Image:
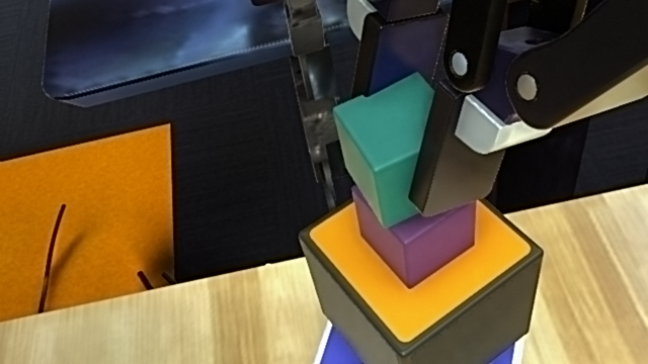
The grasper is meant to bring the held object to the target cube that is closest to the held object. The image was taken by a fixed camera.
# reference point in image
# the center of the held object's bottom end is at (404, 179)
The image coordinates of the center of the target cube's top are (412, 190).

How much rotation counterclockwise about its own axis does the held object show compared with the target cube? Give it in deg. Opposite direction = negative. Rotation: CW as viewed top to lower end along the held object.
-10

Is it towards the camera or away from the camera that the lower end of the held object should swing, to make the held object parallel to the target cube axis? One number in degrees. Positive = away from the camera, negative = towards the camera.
0

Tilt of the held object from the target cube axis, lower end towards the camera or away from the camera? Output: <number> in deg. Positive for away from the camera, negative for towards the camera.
0

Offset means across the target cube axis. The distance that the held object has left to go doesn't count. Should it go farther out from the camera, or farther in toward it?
Farther in toward the camera, 3.2 mm.

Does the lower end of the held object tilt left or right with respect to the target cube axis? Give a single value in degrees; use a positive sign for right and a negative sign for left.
1

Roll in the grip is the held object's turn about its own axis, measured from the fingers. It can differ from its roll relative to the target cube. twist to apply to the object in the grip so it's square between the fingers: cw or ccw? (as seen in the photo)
ccw

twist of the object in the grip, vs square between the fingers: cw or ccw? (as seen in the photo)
cw

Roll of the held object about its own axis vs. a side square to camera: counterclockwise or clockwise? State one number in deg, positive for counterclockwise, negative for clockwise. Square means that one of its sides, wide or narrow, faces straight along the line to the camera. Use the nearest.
22

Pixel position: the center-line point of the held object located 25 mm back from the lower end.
(396, 117)

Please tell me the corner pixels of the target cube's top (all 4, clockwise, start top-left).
(349, 186), (420, 141), (479, 195), (404, 244)

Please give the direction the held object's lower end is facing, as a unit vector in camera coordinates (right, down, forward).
[0.17, 0.61, 0.77]

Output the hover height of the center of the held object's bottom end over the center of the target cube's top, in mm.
1.3 mm

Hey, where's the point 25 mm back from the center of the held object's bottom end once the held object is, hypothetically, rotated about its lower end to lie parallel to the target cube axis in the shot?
(399, 117)

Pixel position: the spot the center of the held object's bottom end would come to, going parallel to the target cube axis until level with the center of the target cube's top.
(404, 182)

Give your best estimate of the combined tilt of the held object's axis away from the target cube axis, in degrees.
1 degree
